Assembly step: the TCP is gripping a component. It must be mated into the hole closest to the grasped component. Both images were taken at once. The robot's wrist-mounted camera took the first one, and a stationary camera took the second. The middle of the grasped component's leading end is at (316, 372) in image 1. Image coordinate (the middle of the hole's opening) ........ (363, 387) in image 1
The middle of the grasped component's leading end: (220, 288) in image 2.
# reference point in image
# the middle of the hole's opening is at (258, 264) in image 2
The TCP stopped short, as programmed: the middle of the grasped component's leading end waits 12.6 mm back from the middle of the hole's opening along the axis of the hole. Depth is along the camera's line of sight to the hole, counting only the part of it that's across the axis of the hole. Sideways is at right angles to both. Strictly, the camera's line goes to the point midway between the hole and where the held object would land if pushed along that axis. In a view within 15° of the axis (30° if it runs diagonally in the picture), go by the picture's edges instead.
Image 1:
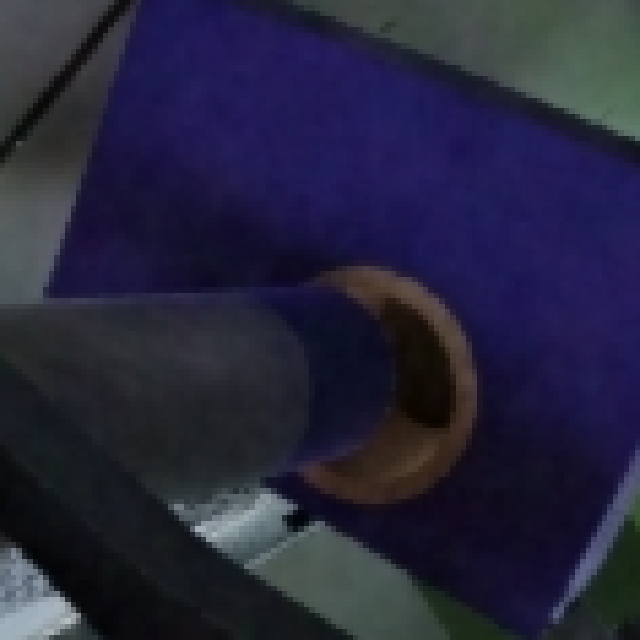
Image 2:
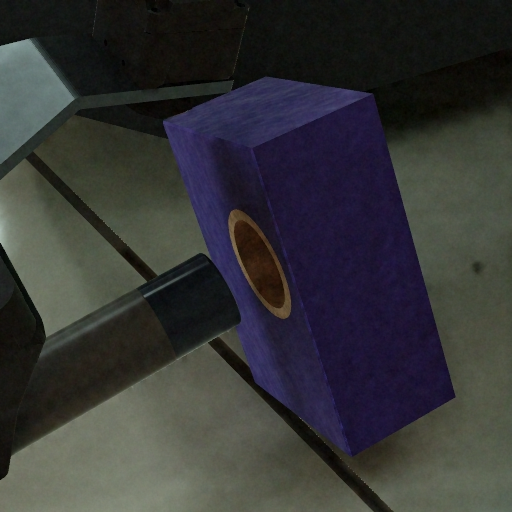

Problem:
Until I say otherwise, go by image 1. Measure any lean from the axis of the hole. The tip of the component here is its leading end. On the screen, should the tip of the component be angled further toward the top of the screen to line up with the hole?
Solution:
Yes
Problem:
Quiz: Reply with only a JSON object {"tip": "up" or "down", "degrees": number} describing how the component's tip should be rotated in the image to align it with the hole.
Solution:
{"tip": "up", "degrees": 5}
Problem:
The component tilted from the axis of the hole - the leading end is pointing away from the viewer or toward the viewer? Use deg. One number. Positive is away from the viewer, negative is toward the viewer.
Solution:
-1
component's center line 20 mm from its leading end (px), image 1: (235, 387)
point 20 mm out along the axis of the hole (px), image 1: (299, 414)
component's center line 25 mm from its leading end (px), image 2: (146, 329)
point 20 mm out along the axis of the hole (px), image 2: (199, 293)
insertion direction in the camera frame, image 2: [0.85, -0.42, 0.31]
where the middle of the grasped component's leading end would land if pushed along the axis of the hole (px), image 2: (256, 270)
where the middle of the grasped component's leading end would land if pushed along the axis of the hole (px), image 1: (355, 358)
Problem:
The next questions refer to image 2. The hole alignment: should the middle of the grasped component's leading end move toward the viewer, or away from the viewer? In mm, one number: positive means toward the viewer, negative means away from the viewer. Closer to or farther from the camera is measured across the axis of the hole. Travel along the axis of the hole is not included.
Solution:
4.2
